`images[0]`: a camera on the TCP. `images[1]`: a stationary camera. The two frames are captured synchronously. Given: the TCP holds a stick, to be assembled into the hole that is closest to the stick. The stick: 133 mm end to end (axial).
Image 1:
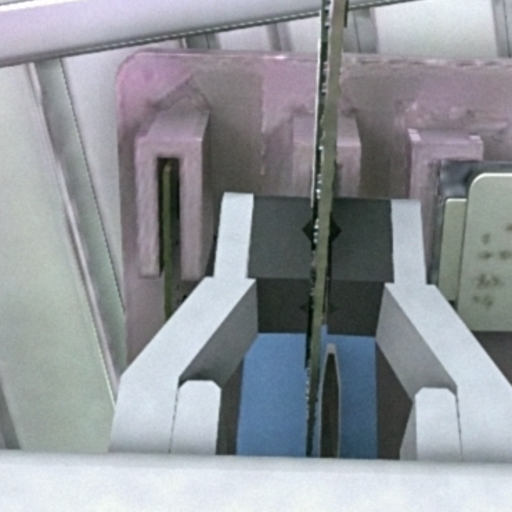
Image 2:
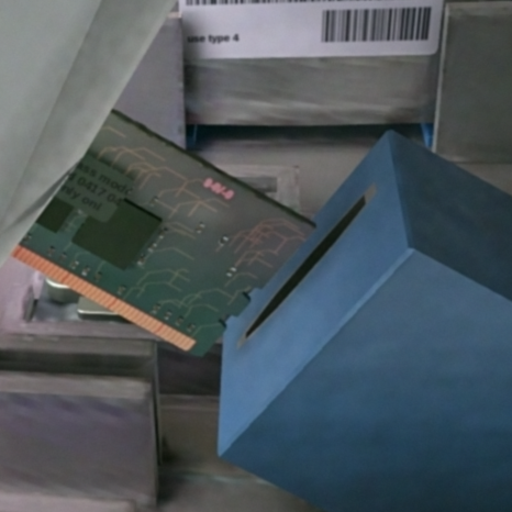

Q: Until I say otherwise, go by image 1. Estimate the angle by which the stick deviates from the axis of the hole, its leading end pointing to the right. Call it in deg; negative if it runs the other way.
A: -1

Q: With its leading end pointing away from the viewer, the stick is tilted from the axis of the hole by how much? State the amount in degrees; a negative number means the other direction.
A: 1

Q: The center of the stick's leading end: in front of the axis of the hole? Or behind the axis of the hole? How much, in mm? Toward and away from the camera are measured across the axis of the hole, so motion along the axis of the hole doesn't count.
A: 5 mm behind
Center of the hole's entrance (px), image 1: (329, 417)
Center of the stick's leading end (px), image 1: (310, 387)
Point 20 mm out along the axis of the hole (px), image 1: (332, 378)
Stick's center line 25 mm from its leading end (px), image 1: (313, 336)
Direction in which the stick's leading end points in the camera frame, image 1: [-0.05, 0.64, 0.76]
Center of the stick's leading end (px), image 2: (255, 294)
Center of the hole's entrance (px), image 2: (302, 271)
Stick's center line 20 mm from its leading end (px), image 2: (142, 232)
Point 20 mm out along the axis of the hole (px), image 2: (189, 212)
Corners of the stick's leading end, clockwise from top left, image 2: (316, 223), (316, 228), (200, 358), (201, 353)
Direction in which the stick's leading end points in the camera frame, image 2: [0.87, 0.48, 0.11]
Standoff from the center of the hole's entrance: 5 mm
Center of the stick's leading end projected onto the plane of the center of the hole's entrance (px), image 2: (284, 309)
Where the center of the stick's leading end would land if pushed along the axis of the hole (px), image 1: (310, 397)
